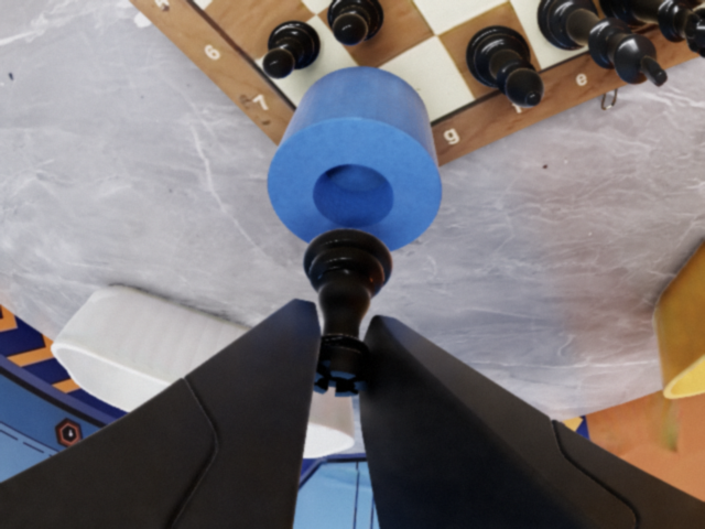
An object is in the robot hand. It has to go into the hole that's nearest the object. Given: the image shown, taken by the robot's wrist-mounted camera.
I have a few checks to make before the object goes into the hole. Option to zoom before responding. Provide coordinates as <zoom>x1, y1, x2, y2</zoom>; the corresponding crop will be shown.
<zoom>180, 160, 520, 500</zoom>
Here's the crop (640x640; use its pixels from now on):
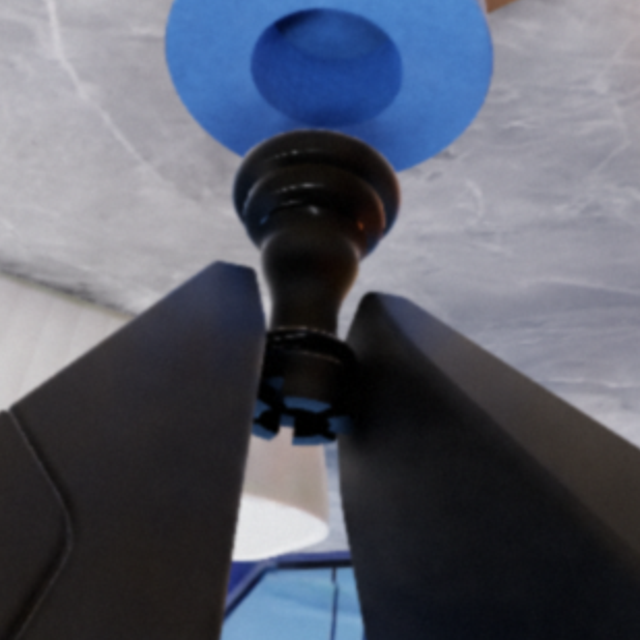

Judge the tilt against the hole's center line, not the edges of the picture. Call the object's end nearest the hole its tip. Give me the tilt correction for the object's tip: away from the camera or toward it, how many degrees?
Toward the camera, 2.6°

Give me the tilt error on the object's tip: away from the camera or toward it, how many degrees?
Away from the camera, 2.6°

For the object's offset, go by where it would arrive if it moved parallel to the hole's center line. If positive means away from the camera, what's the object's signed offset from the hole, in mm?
-3.3 mm

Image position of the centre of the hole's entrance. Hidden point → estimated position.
(326, 71)

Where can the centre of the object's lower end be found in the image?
(317, 186)

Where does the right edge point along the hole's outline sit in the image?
(402, 81)

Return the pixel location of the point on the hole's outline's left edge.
(250, 63)

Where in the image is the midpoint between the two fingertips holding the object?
(311, 310)

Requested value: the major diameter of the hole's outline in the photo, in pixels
153

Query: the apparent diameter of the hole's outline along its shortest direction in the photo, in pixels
118

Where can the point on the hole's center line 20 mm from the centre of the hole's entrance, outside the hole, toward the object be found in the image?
(312, 177)

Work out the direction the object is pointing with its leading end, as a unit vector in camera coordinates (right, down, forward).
[0.07, -0.73, 0.68]

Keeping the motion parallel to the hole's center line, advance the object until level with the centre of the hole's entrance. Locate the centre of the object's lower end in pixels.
(333, 53)
